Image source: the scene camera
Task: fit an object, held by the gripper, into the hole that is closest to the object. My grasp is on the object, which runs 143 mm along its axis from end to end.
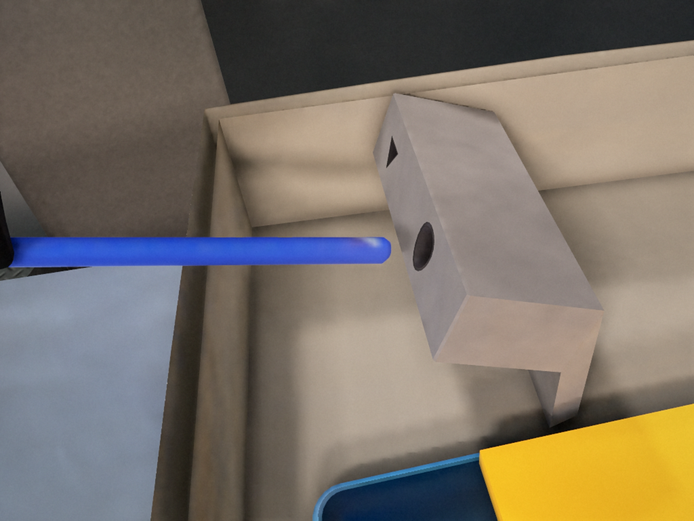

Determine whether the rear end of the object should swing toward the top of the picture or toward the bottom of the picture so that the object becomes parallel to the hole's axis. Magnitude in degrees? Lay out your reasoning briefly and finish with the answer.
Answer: Leading end at (390, 250)
50 mm back along its center line: (186, 251)
If it were straight, that would be at (188, 225)
The difference has a component of 27.0 px toward the bottom of the picture
At about 4.28 px/mm, that's 27.0 / 4.28 = 6.3 mm
Its rear end leans asin(6.3 / 50) = 7° that way, so its leading end points toward the top of the picture
=> 7 degrees up

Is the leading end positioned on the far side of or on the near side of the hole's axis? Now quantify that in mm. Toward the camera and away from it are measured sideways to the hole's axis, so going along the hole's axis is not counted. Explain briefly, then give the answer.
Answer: Leading end at (390, 250), hole at (423, 248)
Gap along the axis ≈ 10.3 mm
Pushed straight in, it lands at (427, 255)
Its miss has a component of 5.6 px to the near side
Scale that way ≈ 1.48 px/mm
Offset = 5.6 / 1.48 = 3.8 mm
=> 3.8 mm to the near side

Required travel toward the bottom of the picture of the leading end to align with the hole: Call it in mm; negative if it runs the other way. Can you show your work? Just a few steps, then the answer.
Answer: Leading end at (390, 250), hole at (423, 248)
Gap along the axis ≈ 10.3 mm
Pushed straight in, it lands at (427, 255)
Its miss has a component of 6.3 px toward the bottom of the picture
Scale that way ≈ 3.88 px/mm
Offset = 6.3 / 3.88 = 1.6 mm
=> -1.6

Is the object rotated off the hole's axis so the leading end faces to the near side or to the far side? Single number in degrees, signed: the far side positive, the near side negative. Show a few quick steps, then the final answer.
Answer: If it were straight, the object would be seen about 70° from end-on
It's seen about 73° from end-on
Its rear end leans 73 - 70 = 3° to the far side, so its leading end points to the near side
=> -3
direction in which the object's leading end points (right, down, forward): [0.97, -0.01, 0.23]
